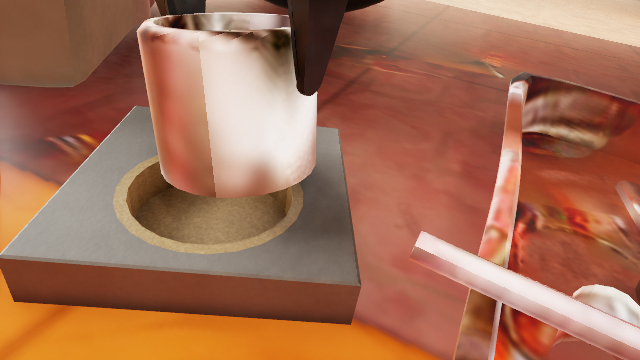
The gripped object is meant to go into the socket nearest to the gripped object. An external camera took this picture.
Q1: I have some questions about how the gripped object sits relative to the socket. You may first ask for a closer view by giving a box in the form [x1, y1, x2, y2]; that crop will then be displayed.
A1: [60, 0, 390, 330]
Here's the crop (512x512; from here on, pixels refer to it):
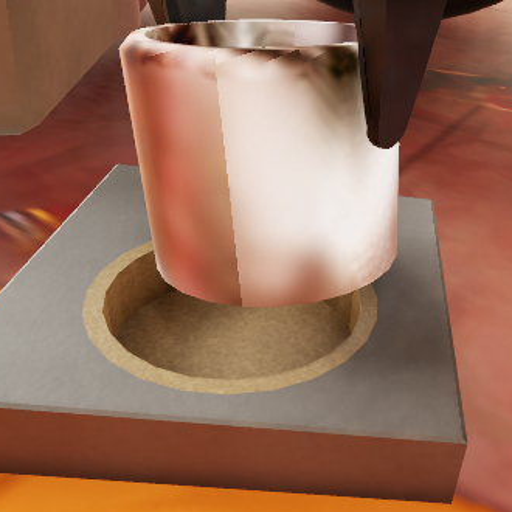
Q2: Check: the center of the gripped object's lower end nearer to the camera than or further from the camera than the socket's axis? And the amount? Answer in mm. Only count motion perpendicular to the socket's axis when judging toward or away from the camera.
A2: further, 8 mm
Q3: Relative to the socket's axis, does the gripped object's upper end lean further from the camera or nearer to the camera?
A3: further
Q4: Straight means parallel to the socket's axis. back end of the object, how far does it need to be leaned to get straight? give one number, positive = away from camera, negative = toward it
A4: -6°
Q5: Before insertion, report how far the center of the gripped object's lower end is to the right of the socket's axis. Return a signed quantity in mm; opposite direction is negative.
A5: 9
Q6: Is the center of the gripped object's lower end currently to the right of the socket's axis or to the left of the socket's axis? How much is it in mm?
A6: right, 9 mm
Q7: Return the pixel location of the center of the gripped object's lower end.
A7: [280, 248]
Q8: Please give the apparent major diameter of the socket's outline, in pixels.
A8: 259 px
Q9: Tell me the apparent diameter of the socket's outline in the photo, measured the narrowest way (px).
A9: 146 px
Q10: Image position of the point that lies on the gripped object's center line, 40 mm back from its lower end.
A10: [266, 64]
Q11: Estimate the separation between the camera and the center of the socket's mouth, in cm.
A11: 14.3 cm
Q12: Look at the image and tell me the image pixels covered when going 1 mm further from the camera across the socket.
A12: 2.6
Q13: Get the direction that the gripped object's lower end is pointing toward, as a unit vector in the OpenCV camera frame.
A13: [-0.02, 0.89, 0.46]
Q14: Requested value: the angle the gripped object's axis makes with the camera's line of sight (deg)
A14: 66°
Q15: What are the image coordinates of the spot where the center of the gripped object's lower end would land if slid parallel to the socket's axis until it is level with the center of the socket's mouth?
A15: [279, 276]
